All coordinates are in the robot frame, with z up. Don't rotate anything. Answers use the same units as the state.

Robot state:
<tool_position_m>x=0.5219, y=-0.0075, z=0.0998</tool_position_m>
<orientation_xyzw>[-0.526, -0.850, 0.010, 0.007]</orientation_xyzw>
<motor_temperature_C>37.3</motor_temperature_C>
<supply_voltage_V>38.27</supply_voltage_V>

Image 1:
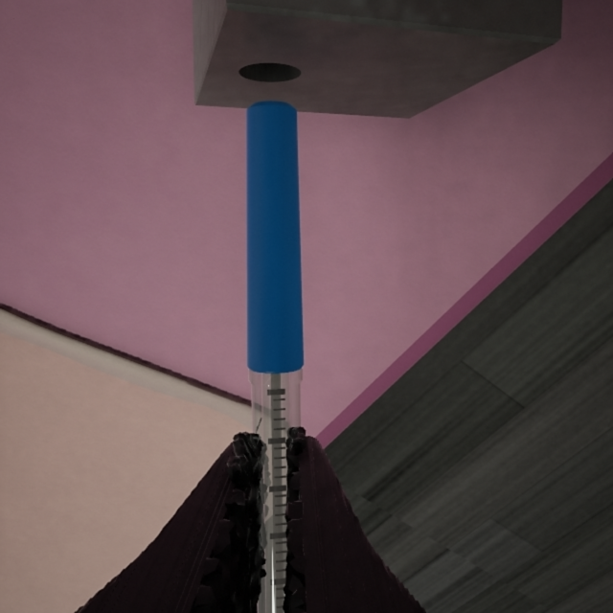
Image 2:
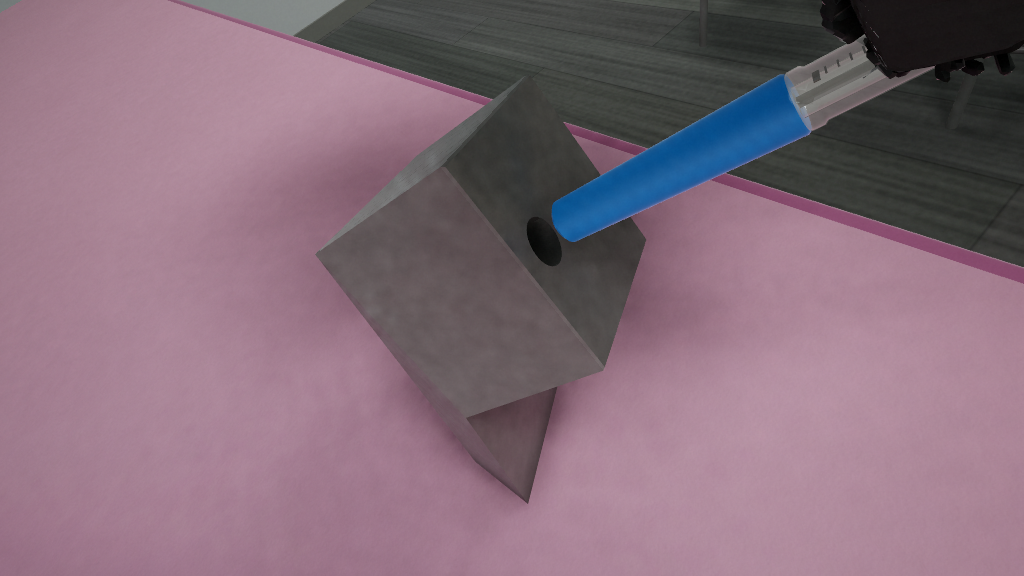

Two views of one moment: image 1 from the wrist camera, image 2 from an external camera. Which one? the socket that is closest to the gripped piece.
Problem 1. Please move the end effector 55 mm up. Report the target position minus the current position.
x=0.0000, y=0.0000, z=0.0550
